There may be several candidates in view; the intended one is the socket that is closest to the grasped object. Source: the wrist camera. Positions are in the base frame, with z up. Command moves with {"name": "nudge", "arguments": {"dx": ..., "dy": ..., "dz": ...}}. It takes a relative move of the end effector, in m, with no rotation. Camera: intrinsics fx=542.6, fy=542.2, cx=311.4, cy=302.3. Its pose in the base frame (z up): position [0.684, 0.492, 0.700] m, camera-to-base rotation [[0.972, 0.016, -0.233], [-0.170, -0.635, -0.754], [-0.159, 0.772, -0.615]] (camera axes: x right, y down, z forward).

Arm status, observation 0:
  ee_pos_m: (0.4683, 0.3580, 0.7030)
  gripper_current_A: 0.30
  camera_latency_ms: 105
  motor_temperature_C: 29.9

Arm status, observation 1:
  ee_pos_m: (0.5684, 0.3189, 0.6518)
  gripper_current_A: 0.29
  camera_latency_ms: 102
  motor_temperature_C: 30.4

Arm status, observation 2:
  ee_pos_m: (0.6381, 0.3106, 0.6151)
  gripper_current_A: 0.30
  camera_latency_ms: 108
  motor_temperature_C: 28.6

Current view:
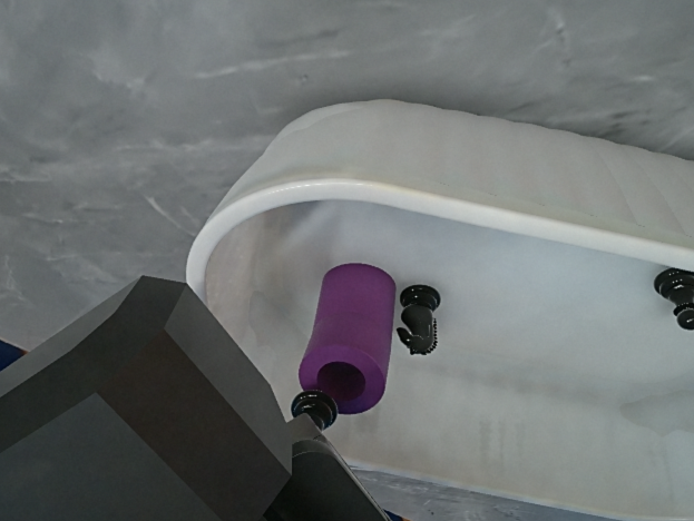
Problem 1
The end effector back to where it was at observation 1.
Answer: {"name": "nudge", "arguments": {"dx": -0.0697, "dy": 0.0083, "dz": 0.0367}}
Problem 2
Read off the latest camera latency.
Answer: 108 ms
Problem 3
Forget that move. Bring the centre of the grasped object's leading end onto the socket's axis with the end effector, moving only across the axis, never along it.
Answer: {"name": "nudge", "arguments": {"dx": 0.0104, "dy": 0.0089, "dz": -0.0033}}
